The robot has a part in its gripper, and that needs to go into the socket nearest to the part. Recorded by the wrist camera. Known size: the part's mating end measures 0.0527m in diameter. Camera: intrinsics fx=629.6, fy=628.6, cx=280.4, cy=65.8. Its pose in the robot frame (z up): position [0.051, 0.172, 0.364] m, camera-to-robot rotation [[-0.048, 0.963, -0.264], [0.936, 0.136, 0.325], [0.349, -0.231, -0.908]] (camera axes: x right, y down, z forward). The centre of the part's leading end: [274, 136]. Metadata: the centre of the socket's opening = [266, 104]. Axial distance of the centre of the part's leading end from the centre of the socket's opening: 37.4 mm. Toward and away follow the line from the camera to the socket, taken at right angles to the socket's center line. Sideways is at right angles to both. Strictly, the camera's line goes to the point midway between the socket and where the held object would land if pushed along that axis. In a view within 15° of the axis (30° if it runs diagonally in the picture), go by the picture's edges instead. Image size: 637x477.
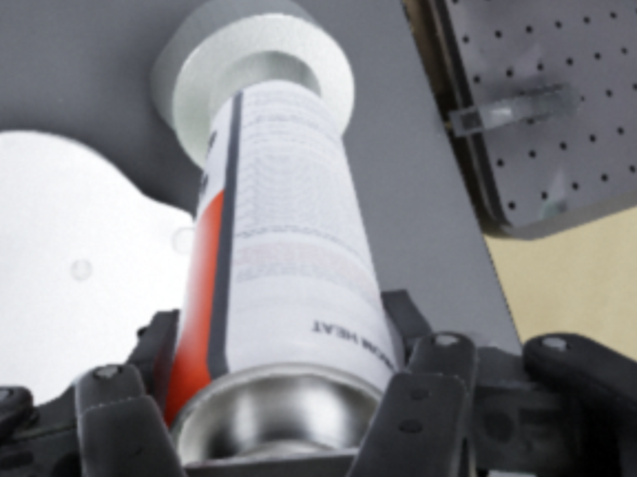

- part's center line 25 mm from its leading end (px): [275, 168]
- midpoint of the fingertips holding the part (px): [284, 337]
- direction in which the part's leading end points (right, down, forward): [-0.03, -0.37, 0.93]
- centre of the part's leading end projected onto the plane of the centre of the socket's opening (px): [256, 100]

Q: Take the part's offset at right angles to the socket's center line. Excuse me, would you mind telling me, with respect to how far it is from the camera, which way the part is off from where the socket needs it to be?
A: Too near the camera

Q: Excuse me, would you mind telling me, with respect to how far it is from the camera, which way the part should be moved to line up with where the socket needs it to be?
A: Farther from the camera

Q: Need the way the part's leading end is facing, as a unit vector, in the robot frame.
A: [-0.60, 0.23, -0.77]

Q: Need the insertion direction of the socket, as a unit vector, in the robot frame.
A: [-0.57, 0.03, -0.82]

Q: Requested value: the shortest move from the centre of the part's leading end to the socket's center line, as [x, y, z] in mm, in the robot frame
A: [1.4, 5.3, -0.8]

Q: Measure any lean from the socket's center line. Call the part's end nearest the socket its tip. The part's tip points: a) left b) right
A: b
